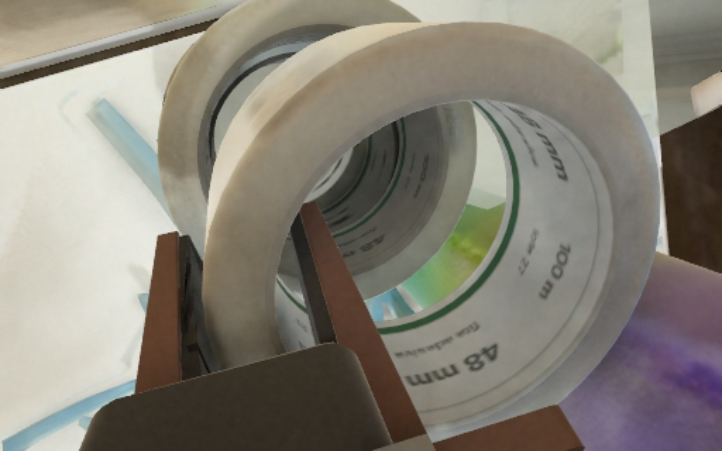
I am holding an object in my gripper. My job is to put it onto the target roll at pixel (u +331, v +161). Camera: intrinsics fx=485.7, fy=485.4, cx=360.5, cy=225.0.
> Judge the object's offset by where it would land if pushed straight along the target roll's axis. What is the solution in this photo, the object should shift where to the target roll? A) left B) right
A

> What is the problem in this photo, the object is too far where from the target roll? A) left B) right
B

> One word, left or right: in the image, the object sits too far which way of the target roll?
right

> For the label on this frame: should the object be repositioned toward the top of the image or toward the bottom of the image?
Top

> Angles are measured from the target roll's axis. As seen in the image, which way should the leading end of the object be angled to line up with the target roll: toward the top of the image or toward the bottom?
bottom

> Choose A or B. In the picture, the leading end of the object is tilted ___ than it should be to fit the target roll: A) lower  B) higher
B
